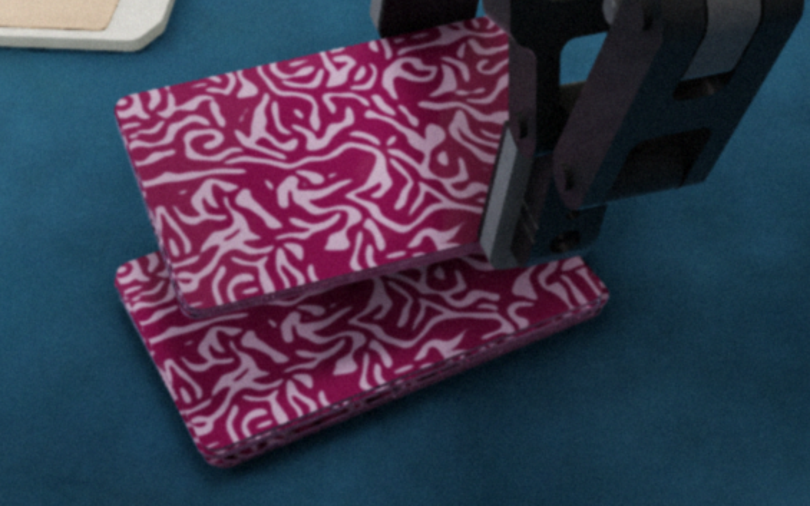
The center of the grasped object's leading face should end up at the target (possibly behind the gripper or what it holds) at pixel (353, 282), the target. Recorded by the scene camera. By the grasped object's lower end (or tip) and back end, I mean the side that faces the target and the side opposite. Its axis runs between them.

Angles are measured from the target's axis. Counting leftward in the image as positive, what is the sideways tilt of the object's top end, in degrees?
-7°

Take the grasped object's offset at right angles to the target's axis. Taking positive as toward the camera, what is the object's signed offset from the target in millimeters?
-14.9 mm

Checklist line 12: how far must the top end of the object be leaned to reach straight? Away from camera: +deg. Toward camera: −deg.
8°

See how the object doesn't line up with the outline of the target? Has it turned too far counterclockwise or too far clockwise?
clockwise

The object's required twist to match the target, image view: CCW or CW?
CCW

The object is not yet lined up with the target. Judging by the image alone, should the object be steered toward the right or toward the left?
Toward the left
